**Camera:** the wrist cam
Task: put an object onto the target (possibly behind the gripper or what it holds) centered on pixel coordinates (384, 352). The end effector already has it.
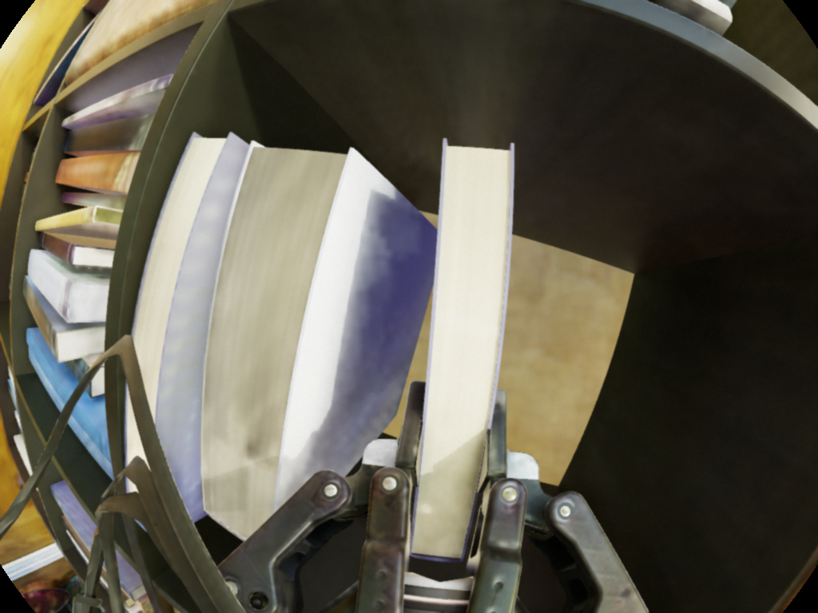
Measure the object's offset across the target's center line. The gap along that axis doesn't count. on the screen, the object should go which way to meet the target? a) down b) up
a
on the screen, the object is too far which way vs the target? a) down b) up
b
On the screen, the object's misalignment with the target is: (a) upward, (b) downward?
(a) upward
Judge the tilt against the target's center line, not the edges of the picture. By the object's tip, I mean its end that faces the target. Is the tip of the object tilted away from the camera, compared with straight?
No
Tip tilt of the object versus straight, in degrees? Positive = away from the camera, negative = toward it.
-2°
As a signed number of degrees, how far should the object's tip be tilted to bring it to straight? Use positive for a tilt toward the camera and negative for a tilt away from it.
-2°
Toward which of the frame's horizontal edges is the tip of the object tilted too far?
Toward the bottom edge
